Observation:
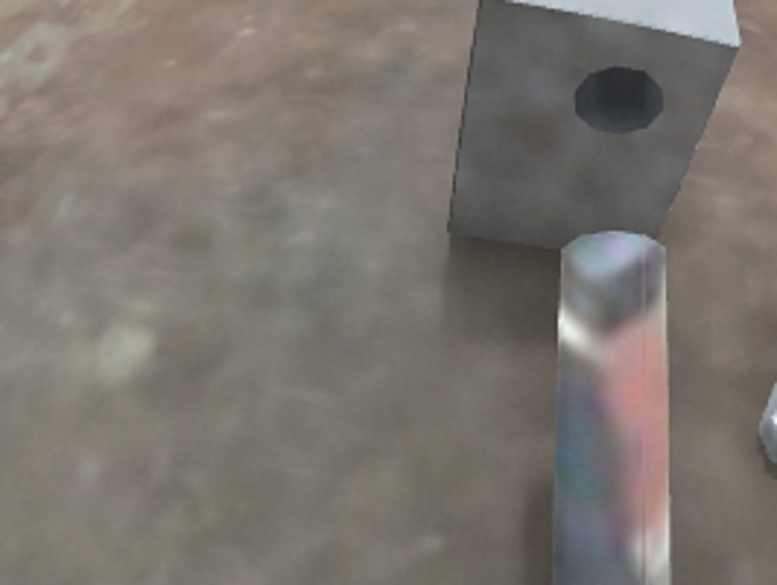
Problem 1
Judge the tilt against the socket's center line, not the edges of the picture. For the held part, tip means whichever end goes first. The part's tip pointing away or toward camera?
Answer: toward
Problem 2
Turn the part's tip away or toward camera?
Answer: away
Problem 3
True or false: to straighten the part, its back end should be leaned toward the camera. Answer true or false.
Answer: true
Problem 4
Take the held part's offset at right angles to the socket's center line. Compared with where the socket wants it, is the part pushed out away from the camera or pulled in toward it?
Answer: Pulled in
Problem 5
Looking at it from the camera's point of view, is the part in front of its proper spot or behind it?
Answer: front
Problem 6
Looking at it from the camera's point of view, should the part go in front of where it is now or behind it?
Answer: behind
